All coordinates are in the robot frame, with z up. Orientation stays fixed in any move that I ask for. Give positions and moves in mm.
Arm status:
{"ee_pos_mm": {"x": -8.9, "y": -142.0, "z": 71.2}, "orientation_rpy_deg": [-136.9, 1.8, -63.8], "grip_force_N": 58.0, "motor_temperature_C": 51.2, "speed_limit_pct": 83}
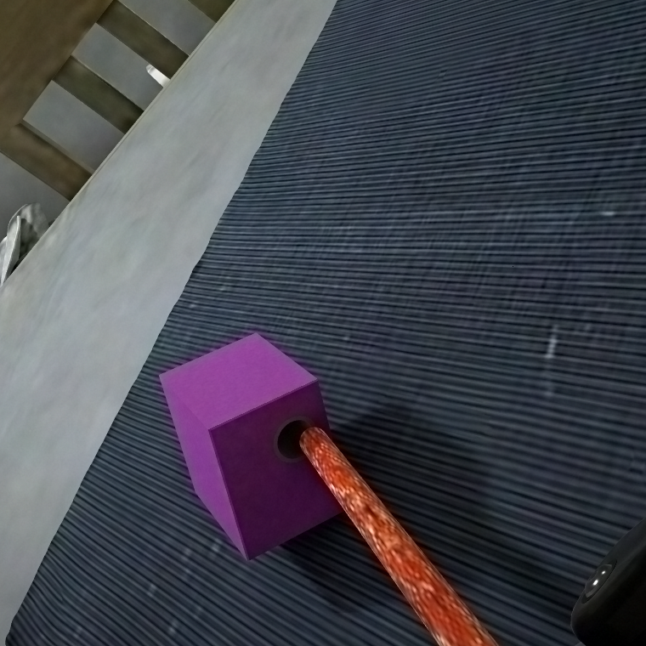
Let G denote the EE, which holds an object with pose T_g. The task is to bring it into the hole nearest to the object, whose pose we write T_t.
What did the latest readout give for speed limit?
83%
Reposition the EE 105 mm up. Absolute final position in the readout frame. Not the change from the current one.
{"x": -8.9, "y": -142.0, "z": 176.2}
